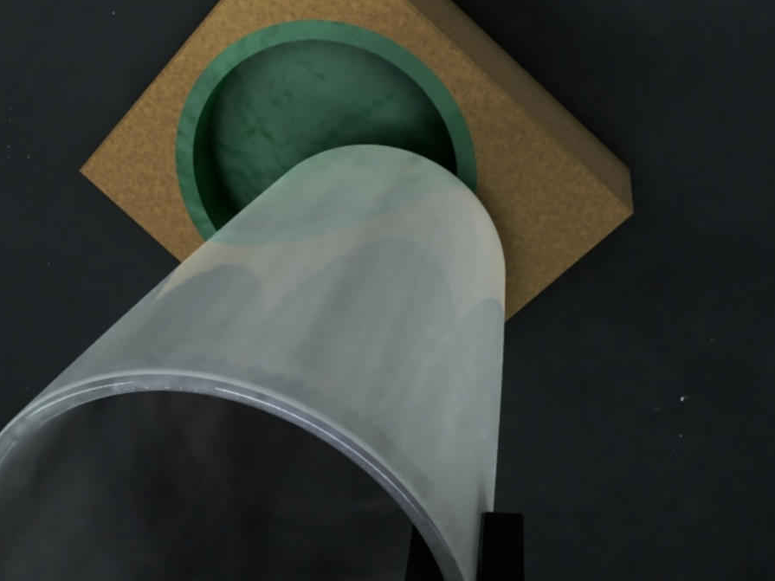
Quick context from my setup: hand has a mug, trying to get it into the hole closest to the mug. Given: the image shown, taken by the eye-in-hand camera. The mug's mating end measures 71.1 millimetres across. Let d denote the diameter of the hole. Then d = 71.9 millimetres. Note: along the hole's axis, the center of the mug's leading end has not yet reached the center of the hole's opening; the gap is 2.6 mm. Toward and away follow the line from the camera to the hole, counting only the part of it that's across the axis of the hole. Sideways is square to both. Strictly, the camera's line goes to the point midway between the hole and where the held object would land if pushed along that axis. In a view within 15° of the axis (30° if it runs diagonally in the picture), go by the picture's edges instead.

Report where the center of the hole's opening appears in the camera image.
(321, 172)
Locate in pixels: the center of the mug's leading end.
(375, 265)
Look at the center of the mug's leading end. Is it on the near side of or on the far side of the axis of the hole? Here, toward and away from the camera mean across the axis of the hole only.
Far side
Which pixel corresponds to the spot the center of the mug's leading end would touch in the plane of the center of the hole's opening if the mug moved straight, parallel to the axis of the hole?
(377, 261)
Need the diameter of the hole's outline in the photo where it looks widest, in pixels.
271 px
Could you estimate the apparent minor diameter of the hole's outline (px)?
246 px
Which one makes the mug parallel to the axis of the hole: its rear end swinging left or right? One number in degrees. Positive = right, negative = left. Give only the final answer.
1
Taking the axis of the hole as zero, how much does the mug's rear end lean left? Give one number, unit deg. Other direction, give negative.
1
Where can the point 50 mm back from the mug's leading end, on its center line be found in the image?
(330, 359)
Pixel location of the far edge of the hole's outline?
(265, 276)
